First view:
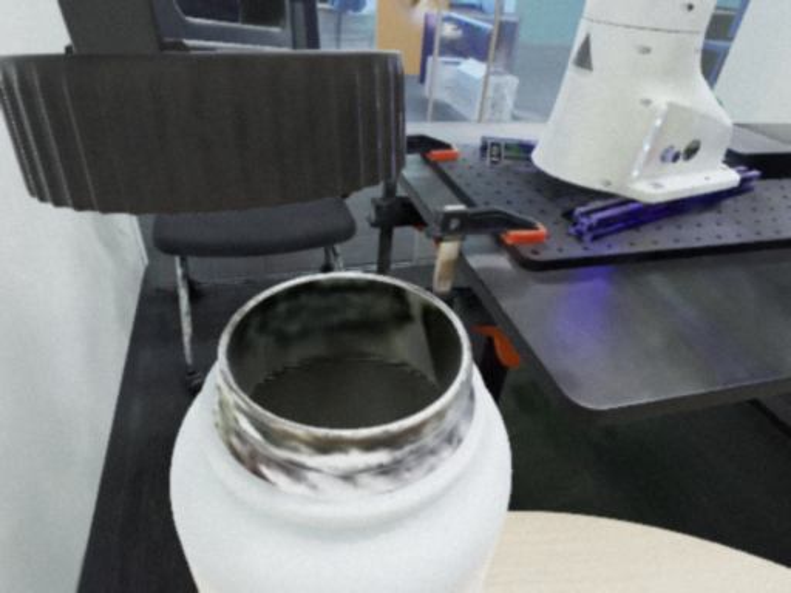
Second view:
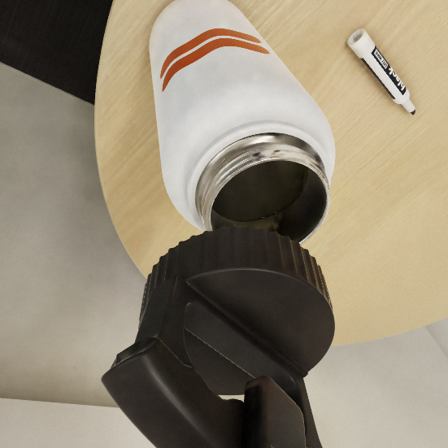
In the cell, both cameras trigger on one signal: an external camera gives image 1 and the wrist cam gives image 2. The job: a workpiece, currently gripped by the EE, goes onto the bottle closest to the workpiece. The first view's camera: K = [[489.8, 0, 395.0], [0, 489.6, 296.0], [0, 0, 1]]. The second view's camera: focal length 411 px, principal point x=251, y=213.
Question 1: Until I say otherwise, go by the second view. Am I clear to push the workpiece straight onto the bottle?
Not yet. Swing the workpiece's rear end 8° to the right and 6° away from the viewer, pivoting on its leading end. Move the workpiece 24 mm to the right and 3 mm toward the viewer. Then push it straight on.
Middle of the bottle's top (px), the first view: x=347, y=336
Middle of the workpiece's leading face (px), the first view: x=234, y=167
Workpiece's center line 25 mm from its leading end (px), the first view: x=212, y=25
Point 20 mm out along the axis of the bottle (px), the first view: x=348, y=262
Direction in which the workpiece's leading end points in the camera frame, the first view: [0.01, 0.90, 0.44]
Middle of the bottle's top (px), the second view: x=270, y=213
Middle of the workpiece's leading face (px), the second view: x=235, y=297
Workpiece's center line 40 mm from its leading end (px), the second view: x=240, y=393
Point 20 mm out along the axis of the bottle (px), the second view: x=282, y=242
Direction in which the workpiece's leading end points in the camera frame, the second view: [-0.07, -0.57, 0.82]
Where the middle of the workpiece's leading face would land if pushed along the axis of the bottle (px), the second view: x=220, y=235
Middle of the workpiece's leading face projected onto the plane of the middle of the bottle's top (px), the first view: x=252, y=312

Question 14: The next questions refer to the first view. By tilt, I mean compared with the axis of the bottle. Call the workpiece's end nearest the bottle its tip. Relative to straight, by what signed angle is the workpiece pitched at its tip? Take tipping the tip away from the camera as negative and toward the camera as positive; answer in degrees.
+9°

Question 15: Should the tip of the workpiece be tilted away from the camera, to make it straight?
Yes

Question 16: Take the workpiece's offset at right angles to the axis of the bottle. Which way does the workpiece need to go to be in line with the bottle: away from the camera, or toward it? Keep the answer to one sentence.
It needs to go toward the camera.
